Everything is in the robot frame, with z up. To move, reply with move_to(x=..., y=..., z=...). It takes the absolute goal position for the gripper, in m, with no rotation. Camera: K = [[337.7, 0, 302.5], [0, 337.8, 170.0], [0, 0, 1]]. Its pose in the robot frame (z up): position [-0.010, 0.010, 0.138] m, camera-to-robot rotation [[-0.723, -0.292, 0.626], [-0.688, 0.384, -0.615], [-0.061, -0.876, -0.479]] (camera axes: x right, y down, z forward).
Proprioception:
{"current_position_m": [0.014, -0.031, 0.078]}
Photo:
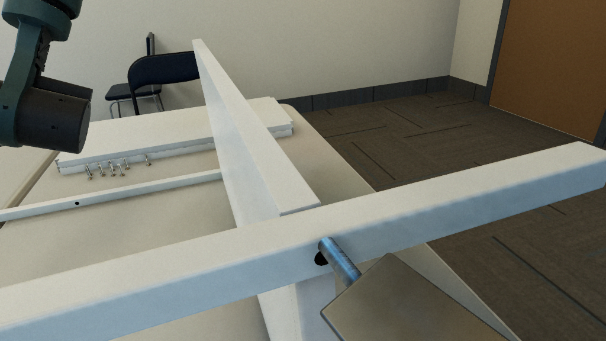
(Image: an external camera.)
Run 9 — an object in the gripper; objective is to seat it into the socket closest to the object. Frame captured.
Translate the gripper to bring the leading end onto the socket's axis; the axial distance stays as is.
move_to(x=0.013, y=-0.033, z=0.068)

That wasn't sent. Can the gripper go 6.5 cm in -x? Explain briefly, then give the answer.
Now at [0.014, -0.031, 0.078]
Move by [-0.065, 0.000, 0.000]
x: 0.014 - 0.065 = -0.051
y: -0.031 + 0.000 = -0.031
z: 0.078 + 0.000 = 0.078
So: move_to(x=-0.051, y=-0.031, z=0.078)
